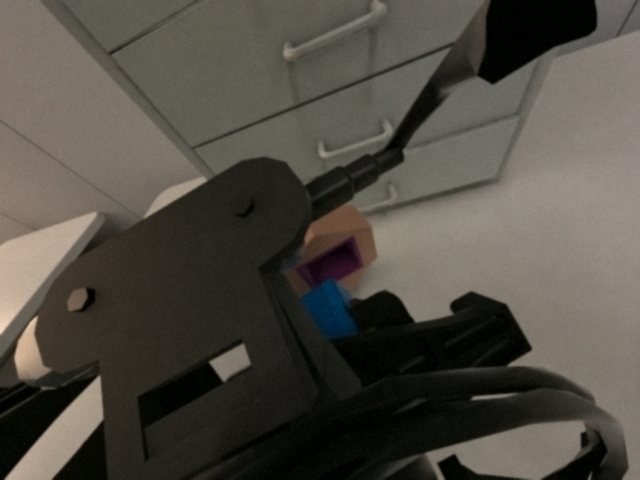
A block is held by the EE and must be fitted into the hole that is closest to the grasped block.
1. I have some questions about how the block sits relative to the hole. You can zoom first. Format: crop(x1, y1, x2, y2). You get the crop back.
crop(230, 180, 420, 370)
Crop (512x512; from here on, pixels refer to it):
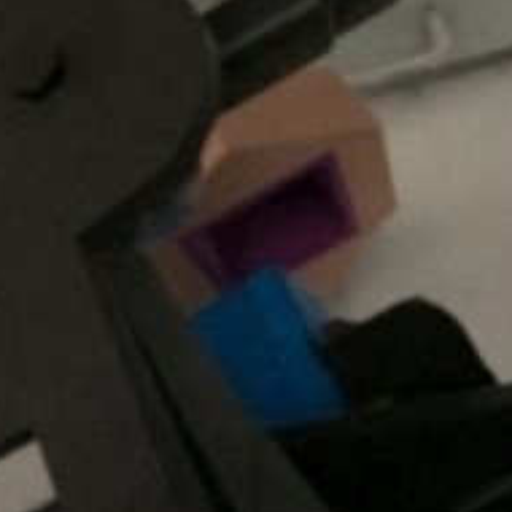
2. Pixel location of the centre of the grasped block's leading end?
[237, 321]
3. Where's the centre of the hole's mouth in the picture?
[277, 236]
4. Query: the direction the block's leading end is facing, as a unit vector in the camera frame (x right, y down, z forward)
[-0.40, -0.72, 0.57]
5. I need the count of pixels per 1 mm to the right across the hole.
2.9
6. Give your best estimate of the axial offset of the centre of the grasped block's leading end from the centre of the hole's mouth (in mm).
19.3
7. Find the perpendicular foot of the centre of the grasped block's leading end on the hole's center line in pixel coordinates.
[303, 280]
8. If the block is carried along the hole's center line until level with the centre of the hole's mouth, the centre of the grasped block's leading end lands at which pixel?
[215, 274]
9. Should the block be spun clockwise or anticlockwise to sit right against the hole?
clockwise
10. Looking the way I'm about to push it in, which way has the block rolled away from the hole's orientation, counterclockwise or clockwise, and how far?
Counterclockwise, 8.0°.
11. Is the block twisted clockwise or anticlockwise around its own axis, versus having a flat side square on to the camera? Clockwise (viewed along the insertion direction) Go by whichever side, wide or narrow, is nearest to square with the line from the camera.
anticlockwise
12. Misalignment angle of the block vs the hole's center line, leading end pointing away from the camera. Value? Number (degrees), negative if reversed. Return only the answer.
-4.9
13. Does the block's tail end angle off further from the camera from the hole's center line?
yes
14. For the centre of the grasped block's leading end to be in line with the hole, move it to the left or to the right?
right
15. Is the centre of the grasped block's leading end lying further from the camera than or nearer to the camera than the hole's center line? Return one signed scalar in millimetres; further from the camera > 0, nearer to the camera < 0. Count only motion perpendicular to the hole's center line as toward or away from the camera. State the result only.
3.3
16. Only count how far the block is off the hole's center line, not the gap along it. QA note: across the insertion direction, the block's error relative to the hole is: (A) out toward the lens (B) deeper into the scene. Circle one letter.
B
